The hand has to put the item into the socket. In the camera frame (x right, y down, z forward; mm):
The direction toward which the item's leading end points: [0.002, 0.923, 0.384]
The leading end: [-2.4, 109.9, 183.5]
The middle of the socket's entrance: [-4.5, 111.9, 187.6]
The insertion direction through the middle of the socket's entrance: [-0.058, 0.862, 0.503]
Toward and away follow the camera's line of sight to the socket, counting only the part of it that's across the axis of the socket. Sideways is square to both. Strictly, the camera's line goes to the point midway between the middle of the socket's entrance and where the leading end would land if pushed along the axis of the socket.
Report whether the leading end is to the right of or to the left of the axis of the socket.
right
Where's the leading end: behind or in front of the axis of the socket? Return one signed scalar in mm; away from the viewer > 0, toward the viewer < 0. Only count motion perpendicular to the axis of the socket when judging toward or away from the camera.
-2.4
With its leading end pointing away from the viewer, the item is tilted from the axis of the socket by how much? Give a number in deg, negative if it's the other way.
-7.4
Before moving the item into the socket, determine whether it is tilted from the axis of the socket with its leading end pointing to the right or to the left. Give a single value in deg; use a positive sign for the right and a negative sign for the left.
4.0
